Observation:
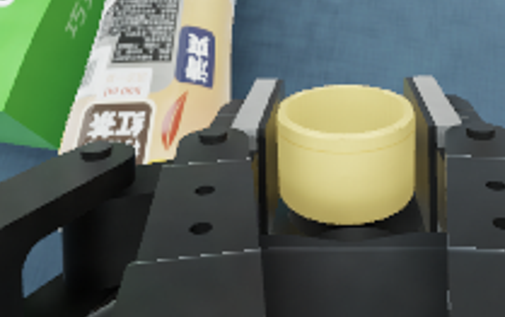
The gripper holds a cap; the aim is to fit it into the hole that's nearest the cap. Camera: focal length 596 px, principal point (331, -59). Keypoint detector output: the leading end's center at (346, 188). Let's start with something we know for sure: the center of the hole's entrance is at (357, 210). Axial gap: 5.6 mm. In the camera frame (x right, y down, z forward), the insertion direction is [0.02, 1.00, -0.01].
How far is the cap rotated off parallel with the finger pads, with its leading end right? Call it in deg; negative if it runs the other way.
0
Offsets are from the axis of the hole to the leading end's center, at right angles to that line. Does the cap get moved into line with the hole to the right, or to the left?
right
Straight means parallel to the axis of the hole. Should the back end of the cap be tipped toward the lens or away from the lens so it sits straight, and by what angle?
Away from the lens, 6°
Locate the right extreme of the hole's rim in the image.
(426, 209)
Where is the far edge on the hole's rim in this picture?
(356, 182)
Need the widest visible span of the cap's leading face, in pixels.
135 px
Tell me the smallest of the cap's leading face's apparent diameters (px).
70 px
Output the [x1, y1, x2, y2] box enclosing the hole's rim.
[288, 183, 426, 244]
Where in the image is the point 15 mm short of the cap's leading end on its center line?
(345, 124)
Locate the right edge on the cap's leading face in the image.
(413, 188)
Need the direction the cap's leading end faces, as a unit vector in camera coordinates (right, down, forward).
[0.02, 0.99, 0.10]
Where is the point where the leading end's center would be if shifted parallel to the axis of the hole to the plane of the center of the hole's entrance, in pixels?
(347, 213)
